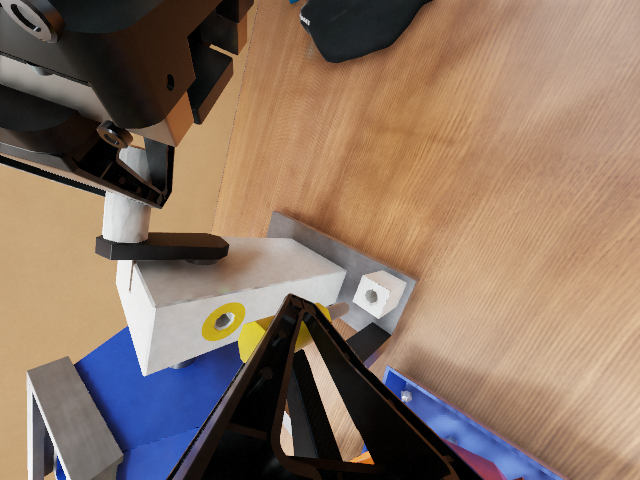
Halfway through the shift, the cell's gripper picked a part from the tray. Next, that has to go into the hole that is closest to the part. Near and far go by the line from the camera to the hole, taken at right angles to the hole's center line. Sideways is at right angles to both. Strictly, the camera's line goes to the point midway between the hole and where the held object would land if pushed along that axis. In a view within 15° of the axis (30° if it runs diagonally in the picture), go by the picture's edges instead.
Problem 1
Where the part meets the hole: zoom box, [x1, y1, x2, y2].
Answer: [320, 240, 420, 340]
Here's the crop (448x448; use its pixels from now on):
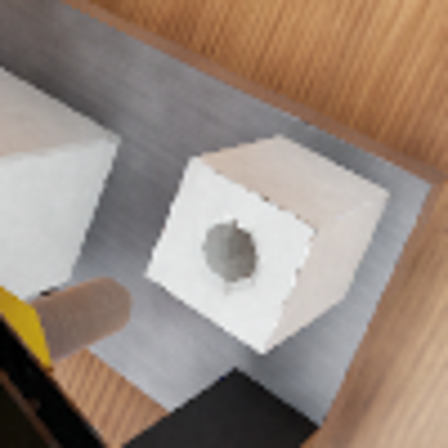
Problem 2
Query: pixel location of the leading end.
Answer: (120, 299)
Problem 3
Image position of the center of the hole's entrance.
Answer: (225, 253)
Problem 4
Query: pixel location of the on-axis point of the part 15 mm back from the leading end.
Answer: (73, 318)
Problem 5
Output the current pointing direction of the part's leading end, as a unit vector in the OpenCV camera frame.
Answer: [0.53, 0.10, 0.84]
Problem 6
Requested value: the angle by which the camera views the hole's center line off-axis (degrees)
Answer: 28
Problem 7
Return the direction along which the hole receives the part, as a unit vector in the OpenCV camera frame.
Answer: [0.62, 0.02, 0.78]
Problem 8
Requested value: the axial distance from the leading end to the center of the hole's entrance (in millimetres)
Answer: 28.2
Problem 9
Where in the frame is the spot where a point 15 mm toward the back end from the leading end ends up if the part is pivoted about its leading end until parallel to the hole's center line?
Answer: (62, 325)
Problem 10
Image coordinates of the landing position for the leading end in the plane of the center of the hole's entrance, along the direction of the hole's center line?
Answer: (205, 261)
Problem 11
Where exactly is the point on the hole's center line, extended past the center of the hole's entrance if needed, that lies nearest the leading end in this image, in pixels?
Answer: (141, 291)
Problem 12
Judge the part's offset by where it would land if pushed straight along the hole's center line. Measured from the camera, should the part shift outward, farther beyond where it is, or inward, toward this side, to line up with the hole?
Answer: Inward
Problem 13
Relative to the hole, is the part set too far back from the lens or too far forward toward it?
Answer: Too far back from the lens, 4.1 mm.
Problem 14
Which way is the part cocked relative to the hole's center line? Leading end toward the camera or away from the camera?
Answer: Away
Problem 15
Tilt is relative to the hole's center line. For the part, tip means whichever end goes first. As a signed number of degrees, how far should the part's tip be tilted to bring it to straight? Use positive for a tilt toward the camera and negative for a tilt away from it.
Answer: +8°
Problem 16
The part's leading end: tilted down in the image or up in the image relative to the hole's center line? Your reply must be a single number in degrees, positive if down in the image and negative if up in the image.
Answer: 1
